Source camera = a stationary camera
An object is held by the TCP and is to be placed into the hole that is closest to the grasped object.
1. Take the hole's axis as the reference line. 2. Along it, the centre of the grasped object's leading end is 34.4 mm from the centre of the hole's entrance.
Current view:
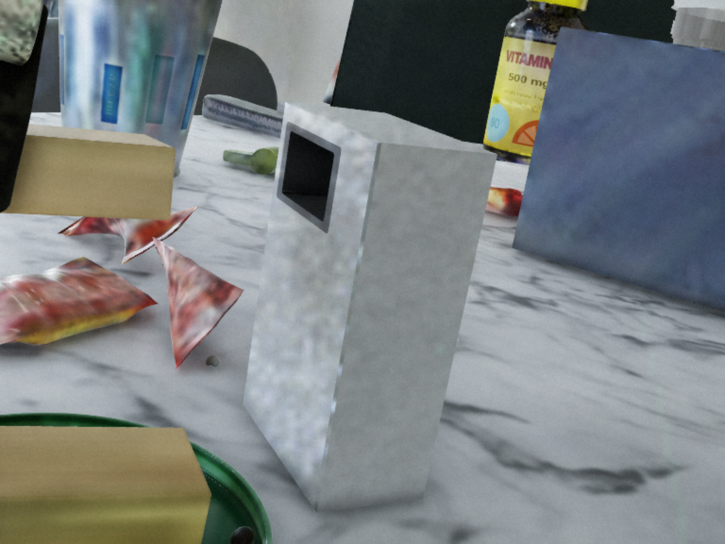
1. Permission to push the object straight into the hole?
Not yet. Twist the object 5° clockwise, as seen from its tail end. Move the object 3 mm up in the image and 1 mm away from the camera. Then slide it straight in.
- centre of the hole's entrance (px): (306, 174)
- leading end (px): (157, 175)
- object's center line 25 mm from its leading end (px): (31, 166)
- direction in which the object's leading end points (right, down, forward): [0.88, 0.01, 0.48]
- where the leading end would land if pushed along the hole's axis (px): (307, 185)
